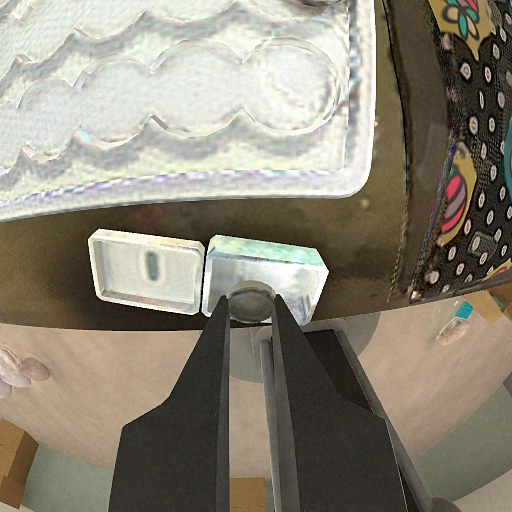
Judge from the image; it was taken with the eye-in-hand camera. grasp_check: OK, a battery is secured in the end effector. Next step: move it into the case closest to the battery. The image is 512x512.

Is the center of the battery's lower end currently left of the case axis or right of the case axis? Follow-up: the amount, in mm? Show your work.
Leading end at [250, 297], case at [263, 292]
Gap along the axis ≈ 1.2 mm
Pushed straight in, it lands at [250, 294]
Its miss has a component of 12.8 px left
Scale that way ≈ 4.39 px/mm
Offset = 12.8 / 4.39 = 2.9 mm
So: Left, 2.9 mm
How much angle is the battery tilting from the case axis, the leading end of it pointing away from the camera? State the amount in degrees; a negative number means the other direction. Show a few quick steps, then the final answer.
If it were straight, the battery would be seen about 37° from end-on
It's seen about 45° from end-on
Its rear end leans 45 - 37 = 8° away from the camera, so its leading end points towards the camera
So: -8
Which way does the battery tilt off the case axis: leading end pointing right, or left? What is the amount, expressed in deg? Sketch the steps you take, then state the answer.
Leading end at [250, 297]
10 mm back along its center line: [251, 332]
If it were straight, that would be at [253, 328]
The difference has a component of 1.9 px left
At about 5.12 px/mm, that's 1.9 / 5.12 = 0.4 mm
Its rear end leans asin(0.4 / 10) = 2° that way, so its leading end points right
So: Right, 2°
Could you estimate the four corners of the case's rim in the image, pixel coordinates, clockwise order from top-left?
[212, 256], [323, 270], [305, 321], [206, 312]
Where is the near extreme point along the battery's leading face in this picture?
[248, 278]
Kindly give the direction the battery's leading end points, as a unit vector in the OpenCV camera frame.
[-0.03, -0.59, 0.81]
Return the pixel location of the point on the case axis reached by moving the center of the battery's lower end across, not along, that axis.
[263, 296]
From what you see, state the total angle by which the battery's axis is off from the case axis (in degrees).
8°
